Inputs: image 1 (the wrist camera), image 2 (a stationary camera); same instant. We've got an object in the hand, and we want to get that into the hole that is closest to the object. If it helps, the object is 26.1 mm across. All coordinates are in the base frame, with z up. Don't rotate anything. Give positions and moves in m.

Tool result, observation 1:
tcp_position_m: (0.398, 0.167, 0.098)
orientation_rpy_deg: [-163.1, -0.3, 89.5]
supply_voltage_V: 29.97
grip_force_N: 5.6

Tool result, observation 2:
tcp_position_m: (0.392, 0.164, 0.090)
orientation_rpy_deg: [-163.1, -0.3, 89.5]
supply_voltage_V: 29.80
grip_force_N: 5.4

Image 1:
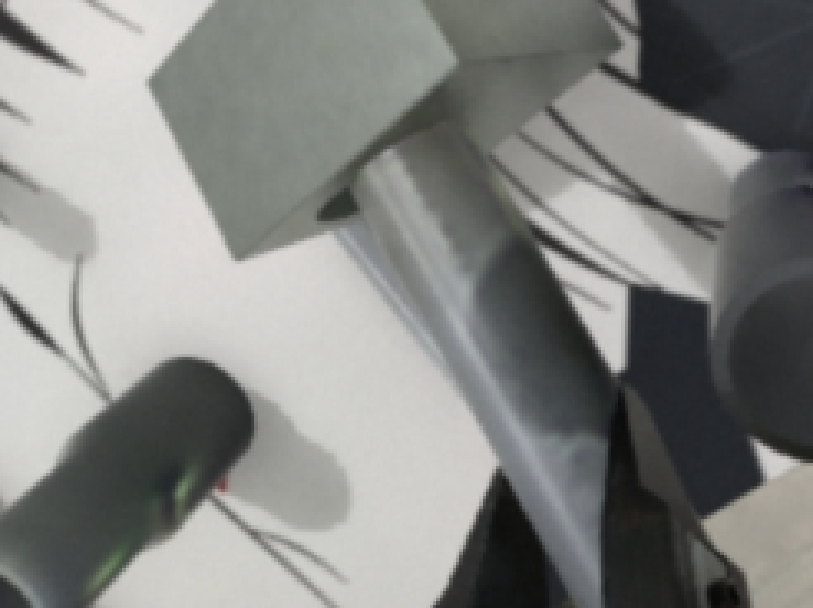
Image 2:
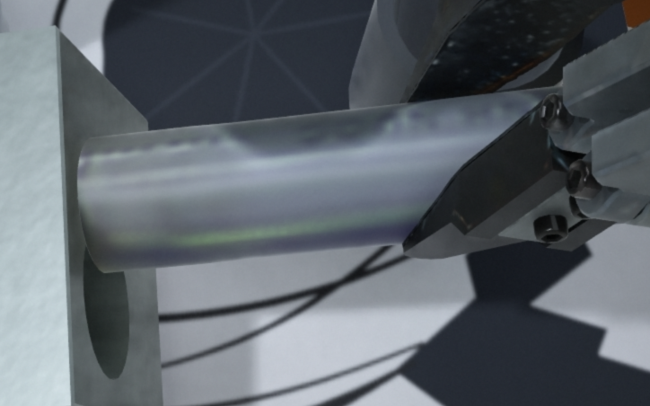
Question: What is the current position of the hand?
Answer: (0.392, 0.164, 0.090)
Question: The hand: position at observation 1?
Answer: (0.398, 0.167, 0.098)
